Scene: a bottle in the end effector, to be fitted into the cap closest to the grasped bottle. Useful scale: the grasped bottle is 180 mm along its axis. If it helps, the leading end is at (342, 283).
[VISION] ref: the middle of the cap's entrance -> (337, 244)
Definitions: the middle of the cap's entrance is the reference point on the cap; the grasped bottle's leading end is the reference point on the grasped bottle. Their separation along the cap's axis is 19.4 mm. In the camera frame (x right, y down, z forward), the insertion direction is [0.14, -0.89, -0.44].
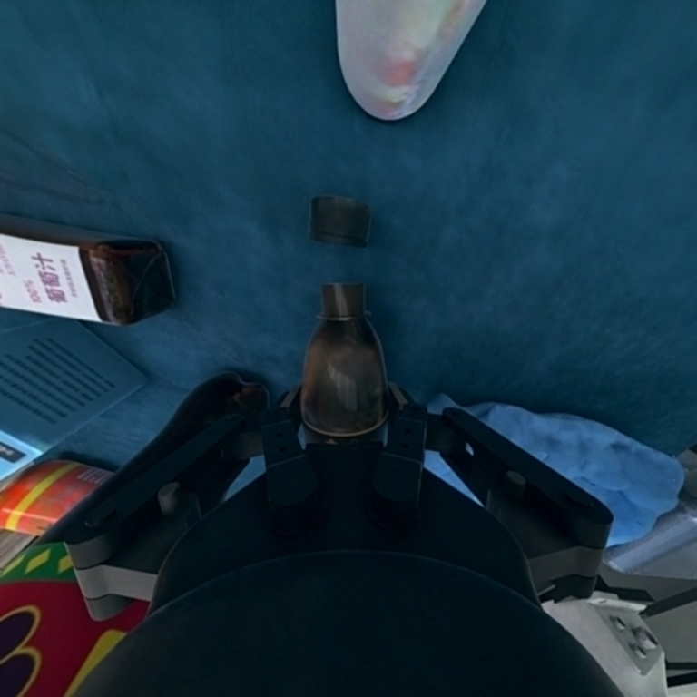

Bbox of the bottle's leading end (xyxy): [320, 283, 365, 283]
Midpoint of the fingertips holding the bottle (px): (344, 397)
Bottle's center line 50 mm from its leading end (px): (344, 364)
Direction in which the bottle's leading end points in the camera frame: [-0.02, -0.95, -0.31]
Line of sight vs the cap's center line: 90 deg
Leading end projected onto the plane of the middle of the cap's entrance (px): (347, 245)
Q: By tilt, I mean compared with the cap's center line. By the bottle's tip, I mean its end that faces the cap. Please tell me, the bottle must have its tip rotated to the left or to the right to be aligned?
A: To the right.
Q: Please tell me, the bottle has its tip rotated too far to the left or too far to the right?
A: Too far to the left.
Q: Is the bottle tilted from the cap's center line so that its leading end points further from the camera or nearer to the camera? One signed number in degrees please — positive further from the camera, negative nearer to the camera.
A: +9
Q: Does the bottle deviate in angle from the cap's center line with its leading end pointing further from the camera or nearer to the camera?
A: Further
